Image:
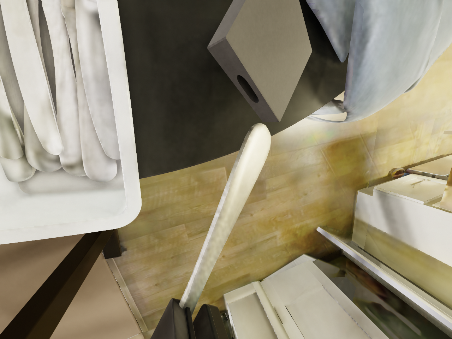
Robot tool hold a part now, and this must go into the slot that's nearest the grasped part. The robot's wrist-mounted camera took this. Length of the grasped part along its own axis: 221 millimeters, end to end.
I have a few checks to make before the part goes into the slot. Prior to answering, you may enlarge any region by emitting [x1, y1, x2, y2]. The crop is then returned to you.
[120, 20, 360, 260]
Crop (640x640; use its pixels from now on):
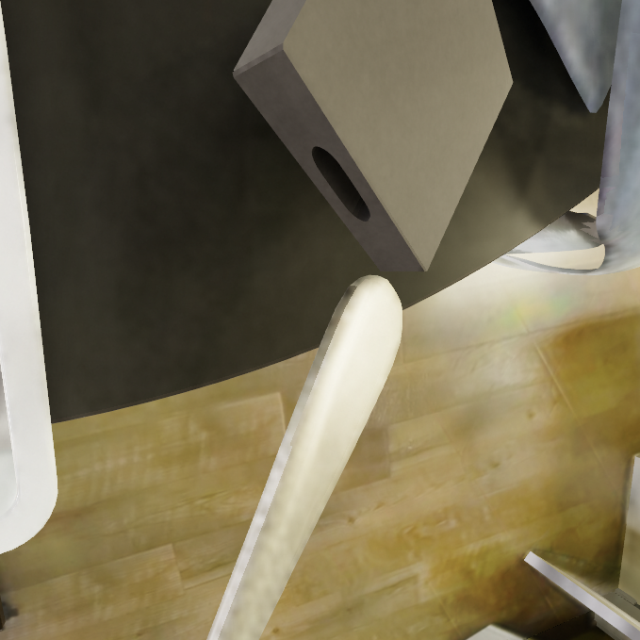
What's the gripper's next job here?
Tilt the part's rear end 6 degrees away from the viewer, pivoting on its leading end. Move the part 18 mm to the left and 5 mm away from the viewer. Then guide it straight in.
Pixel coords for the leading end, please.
(389, 286)
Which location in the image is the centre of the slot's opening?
(342, 187)
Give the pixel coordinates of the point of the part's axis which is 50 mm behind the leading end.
(284, 523)
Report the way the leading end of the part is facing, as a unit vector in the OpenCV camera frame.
[0.42, -0.88, 0.22]
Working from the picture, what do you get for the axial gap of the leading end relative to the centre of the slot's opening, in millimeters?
18 mm
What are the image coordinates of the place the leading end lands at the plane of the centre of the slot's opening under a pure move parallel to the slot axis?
(425, 209)
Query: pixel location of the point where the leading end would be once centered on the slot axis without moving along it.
(306, 259)
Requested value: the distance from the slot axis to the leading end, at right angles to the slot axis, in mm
18 mm
